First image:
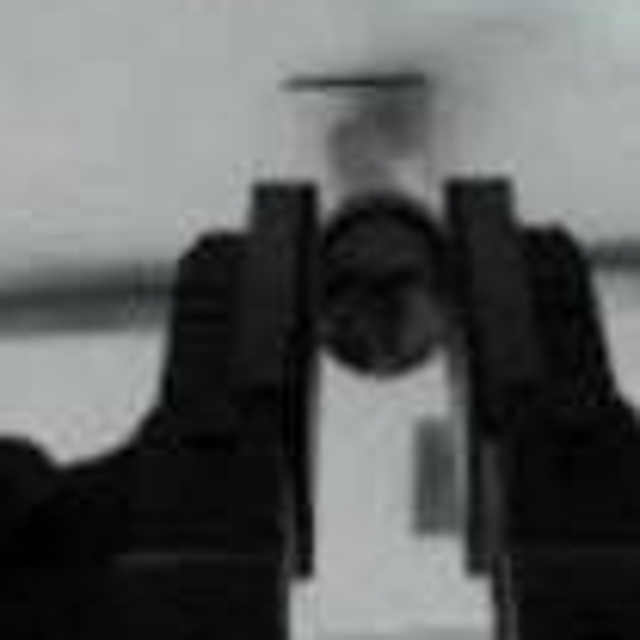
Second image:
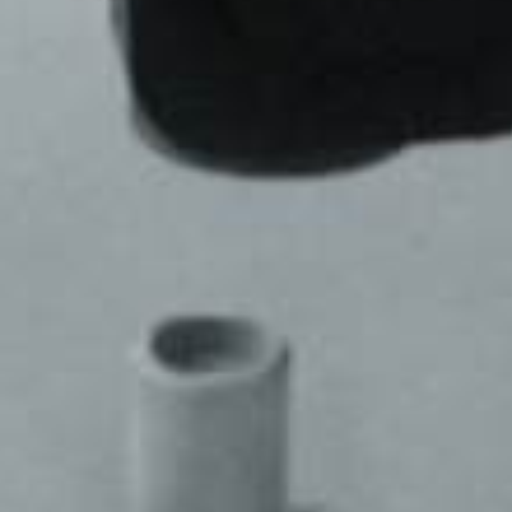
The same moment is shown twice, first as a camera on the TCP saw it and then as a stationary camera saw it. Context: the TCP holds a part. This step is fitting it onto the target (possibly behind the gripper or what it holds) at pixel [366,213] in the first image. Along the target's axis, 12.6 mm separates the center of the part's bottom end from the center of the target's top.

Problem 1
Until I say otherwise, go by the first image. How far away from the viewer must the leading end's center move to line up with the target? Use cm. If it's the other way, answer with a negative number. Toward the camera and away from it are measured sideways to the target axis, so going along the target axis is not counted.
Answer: 0.3
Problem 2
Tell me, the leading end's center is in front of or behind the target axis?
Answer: in front
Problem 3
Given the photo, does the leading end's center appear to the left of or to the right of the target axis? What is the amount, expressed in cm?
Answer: right, 0.1 cm
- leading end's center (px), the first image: (380,247)
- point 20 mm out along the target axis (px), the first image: (381,309)
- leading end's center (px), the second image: (276,127)
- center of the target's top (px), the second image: (210,344)
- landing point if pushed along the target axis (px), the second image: (271,347)
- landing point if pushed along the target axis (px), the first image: (371,189)
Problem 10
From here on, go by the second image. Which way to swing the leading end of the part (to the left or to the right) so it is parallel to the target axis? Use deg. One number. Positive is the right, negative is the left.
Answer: -1
